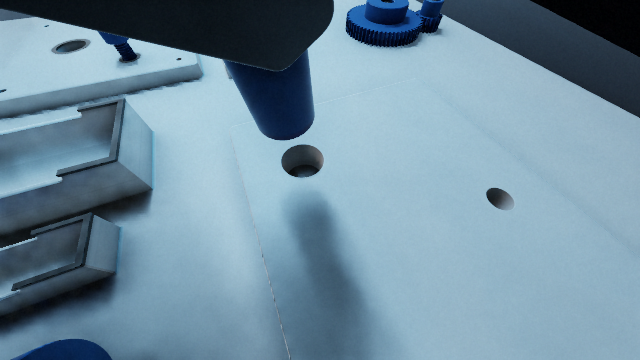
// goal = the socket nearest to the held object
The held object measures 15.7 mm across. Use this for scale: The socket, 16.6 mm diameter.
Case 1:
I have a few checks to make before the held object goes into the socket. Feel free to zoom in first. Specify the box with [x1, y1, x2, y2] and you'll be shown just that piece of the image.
[190, 40, 420, 270]
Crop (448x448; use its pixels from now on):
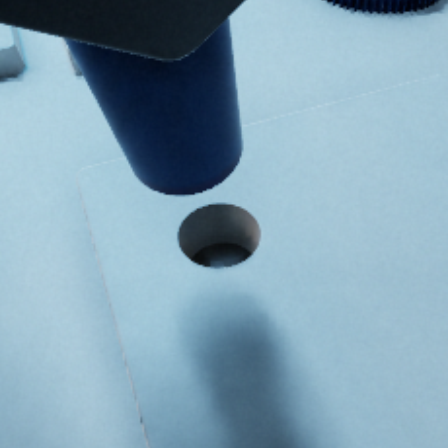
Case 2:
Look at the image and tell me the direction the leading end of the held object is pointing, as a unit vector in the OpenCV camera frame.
[0.05, 0.39, 0.92]
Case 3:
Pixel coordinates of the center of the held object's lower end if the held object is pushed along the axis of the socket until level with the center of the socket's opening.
(204, 263)
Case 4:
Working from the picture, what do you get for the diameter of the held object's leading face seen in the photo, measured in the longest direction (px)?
114 px
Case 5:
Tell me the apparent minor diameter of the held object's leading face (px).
89 px
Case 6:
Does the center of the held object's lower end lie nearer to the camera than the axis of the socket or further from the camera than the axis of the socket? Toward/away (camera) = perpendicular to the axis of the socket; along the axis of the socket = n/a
Nearer
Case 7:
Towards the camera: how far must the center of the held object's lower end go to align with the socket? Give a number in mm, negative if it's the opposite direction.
-7.0
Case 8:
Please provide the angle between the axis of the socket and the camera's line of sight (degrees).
39°
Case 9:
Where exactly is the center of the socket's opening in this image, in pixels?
(219, 233)
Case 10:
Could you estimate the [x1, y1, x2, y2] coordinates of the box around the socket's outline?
[178, 203, 260, 267]
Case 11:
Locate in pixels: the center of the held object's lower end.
(186, 149)
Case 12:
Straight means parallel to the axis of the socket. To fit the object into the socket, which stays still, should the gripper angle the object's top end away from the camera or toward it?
Angle the top end 10 degrees away from the camera.
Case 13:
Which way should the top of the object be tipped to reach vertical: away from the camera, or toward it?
away
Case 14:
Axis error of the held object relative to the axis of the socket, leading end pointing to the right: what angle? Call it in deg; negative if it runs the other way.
5
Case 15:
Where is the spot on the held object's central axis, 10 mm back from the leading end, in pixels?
(169, 91)
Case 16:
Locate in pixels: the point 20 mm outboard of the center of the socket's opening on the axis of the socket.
(212, 156)
